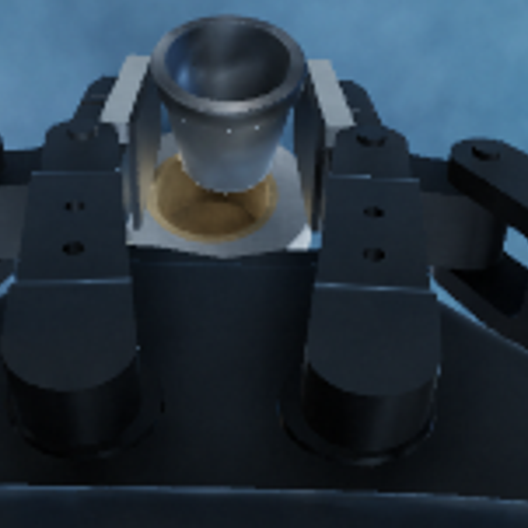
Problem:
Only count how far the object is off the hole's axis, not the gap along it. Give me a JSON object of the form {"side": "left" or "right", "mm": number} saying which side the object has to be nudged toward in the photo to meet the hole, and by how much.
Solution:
{"side": "left", "mm": 3.6}
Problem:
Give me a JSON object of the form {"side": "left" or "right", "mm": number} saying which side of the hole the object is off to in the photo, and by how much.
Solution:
{"side": "right", "mm": 3.6}
